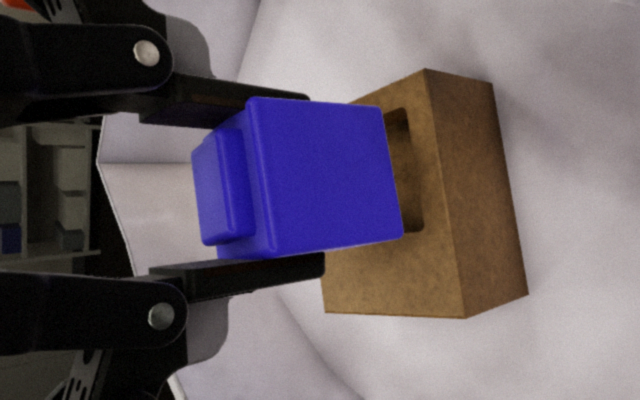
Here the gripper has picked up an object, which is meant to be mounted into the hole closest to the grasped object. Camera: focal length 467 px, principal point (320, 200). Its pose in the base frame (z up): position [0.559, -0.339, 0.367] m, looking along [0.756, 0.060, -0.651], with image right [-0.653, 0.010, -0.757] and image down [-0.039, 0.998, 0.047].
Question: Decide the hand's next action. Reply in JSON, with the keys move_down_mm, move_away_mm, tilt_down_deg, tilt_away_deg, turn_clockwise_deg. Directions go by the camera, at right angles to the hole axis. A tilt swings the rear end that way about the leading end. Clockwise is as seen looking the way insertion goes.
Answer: {"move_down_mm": -1.4, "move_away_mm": 4.7, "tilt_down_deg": -1, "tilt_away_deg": -6, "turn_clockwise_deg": 3}

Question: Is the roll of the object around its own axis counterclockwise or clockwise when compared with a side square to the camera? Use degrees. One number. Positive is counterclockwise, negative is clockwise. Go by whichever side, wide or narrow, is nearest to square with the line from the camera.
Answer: 11

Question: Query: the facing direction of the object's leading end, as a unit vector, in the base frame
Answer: [-0.10, -0.01, -1.00]

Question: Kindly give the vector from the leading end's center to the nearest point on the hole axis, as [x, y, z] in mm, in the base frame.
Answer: [4.8, -1.2, 0.0]

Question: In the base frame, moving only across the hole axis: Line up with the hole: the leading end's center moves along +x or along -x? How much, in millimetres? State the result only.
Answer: +x, 4.8 mm

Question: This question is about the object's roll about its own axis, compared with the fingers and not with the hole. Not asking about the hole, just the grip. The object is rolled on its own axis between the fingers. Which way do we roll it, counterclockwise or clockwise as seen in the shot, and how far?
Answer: Clockwise, 7°

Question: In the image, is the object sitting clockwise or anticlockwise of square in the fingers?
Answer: anticlockwise
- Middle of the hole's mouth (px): (373, 178)
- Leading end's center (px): (357, 183)
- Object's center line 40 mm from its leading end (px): (229, 189)
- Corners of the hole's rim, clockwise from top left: (331, 134), (405, 105), (425, 230), (346, 241)
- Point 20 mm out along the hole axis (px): (326, 179)
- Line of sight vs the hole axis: 43 degrees
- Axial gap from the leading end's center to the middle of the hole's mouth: 11.9 mm
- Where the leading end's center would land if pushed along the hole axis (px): (385, 182)
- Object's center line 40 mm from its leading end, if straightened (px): (237, 187)
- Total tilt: 6 degrees
